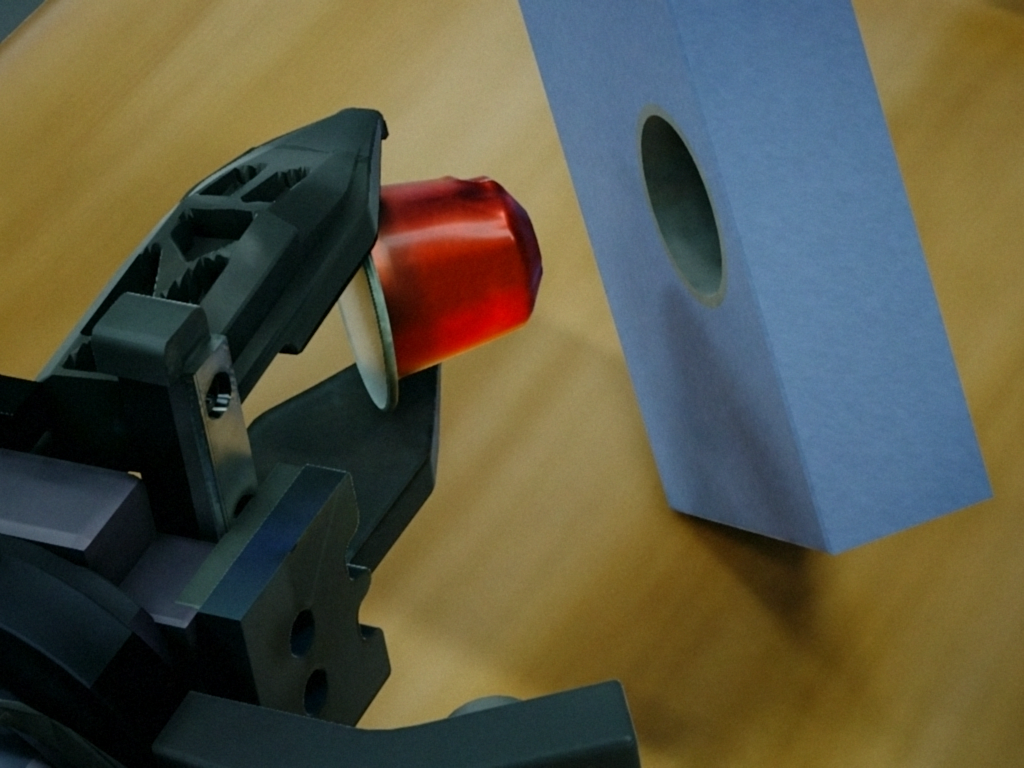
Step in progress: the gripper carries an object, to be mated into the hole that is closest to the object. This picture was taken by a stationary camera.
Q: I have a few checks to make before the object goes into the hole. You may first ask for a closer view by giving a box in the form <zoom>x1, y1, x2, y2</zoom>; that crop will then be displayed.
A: <zoom>170, 0, 800, 630</zoom>
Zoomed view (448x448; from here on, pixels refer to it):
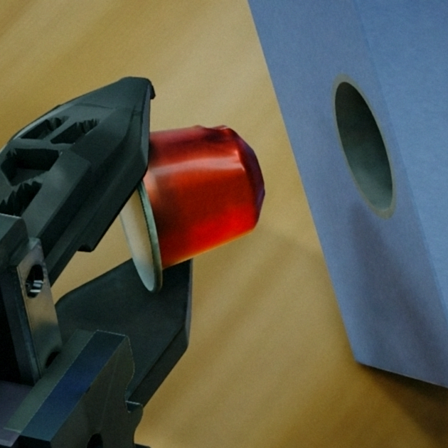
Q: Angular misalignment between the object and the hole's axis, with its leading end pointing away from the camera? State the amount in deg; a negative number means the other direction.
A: -4.5
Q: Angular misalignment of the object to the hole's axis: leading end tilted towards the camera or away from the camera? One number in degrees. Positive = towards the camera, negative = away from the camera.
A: 4.5
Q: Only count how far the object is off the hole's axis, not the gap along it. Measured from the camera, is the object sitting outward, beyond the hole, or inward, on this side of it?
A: Outward
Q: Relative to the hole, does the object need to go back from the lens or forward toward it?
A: Forward toward the lens, 12 mm.
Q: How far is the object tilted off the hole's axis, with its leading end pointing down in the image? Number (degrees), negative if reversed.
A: 4.1
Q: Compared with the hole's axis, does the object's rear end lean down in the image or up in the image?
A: up
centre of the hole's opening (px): [363, 146]
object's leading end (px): [257, 173]
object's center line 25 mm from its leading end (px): [140, 203]
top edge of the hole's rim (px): [341, 81]
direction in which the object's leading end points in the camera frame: [0.95, -0.25, 0.17]
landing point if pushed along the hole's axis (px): [343, 144]
